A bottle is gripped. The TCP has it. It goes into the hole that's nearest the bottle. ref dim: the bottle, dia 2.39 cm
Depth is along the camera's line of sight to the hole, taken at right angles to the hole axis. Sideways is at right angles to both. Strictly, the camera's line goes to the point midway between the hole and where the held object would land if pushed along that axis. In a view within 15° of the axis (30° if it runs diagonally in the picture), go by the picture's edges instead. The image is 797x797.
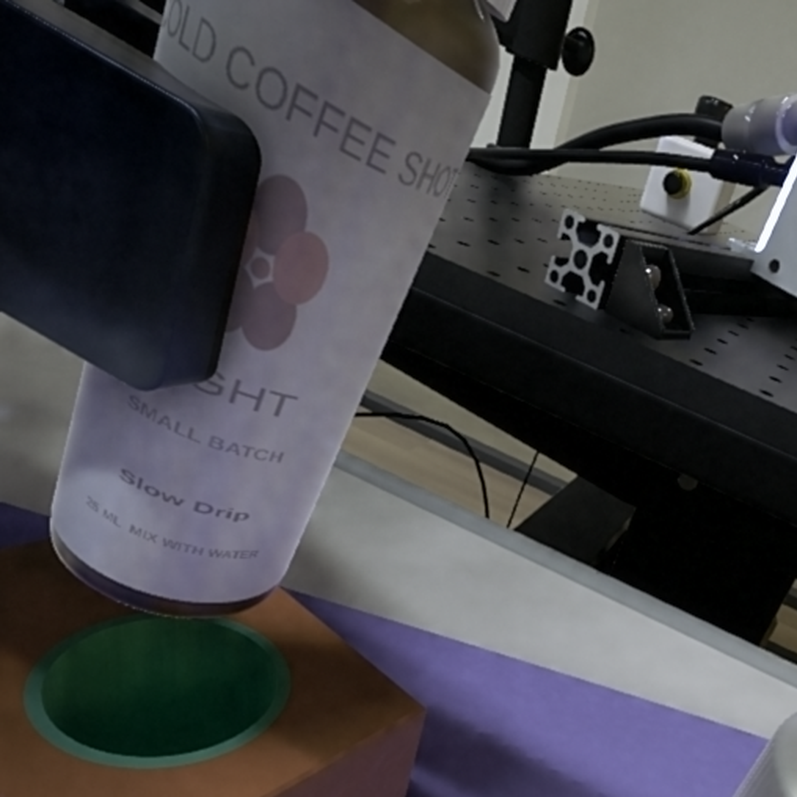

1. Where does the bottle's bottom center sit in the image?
(172, 556)
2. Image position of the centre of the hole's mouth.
(167, 680)
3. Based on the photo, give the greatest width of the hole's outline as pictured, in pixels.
237 px
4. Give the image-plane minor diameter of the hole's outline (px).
138 px
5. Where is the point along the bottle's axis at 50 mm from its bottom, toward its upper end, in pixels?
(319, 117)
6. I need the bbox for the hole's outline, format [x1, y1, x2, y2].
[41, 618, 278, 757]
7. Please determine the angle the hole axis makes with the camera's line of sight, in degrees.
47 degrees
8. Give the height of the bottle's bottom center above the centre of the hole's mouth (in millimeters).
20.0 mm
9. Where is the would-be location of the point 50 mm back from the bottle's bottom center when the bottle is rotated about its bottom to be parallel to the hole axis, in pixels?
(168, 44)
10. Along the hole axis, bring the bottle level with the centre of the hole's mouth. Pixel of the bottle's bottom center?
(173, 682)
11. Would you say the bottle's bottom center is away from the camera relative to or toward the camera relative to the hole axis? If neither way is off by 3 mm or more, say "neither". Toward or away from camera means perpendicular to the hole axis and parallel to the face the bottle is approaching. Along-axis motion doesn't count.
neither
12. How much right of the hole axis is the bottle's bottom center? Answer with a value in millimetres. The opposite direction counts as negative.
+0.6
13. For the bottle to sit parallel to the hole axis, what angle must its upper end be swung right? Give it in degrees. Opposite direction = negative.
-13
